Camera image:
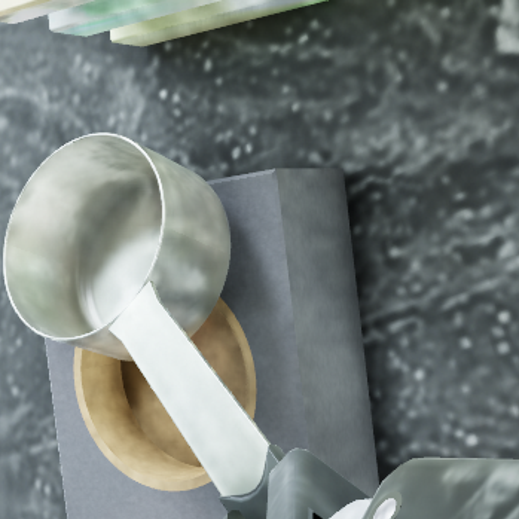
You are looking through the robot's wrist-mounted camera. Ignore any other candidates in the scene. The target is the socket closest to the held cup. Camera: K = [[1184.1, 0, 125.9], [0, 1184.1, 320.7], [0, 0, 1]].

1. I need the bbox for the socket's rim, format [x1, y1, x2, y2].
[80, 277, 247, 481]
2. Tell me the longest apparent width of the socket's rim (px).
206
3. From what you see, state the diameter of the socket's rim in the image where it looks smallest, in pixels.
163
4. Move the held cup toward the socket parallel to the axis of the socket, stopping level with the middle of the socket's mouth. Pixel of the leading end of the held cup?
[178, 263]
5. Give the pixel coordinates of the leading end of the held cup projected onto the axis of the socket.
[136, 385]
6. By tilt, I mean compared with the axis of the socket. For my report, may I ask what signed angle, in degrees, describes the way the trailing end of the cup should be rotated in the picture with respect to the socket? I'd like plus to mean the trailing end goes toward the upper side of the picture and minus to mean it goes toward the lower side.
-18°
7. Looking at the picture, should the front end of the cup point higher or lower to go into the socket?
higher
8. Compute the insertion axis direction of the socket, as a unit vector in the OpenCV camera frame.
[0.61, -0.10, 0.78]
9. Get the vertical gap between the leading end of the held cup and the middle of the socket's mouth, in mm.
9
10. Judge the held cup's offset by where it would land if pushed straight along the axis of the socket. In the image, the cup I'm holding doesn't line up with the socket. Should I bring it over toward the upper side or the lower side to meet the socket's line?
lower
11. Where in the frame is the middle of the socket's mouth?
[159, 379]
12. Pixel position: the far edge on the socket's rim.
[82, 390]
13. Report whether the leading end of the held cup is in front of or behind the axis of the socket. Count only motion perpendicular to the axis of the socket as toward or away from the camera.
In front
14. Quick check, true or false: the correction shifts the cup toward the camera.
False
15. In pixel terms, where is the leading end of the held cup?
[154, 265]
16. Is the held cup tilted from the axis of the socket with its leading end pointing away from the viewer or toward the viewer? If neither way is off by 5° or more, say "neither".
neither
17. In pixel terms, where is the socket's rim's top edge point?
[142, 278]
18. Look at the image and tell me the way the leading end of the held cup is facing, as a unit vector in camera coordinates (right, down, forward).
[0.63, 0.21, 0.74]
